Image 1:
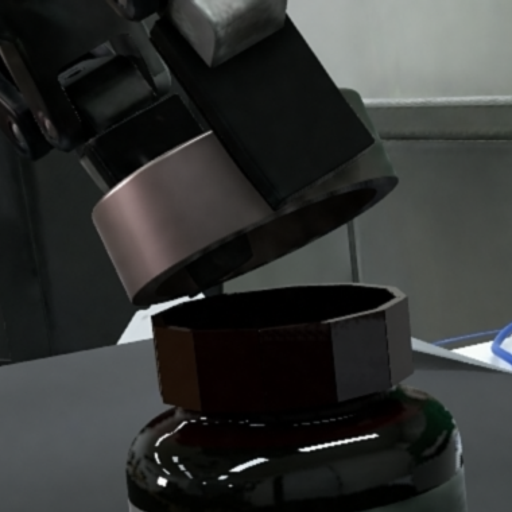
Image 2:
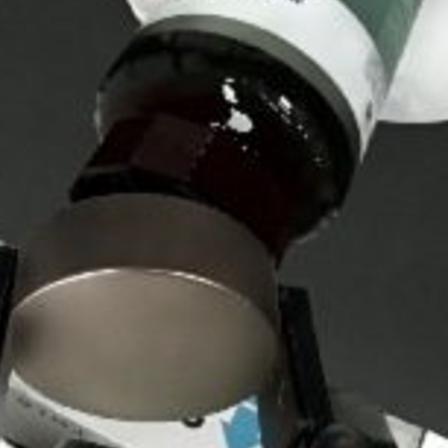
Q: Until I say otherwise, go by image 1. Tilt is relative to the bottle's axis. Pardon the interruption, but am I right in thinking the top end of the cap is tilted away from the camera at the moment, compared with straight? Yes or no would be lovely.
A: Yes
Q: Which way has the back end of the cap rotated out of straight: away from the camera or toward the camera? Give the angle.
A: Away from the camera, 16°
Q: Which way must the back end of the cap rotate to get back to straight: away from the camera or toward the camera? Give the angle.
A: Toward the camera, 16°
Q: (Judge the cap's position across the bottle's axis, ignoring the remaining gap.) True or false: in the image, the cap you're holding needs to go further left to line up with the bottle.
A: False
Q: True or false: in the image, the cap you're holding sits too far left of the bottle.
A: True
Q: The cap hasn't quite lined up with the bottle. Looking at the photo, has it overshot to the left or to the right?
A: It has overshot to the left.
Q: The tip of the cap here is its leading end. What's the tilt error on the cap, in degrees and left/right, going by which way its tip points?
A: 19° right
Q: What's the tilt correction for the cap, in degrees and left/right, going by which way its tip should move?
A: 19° left
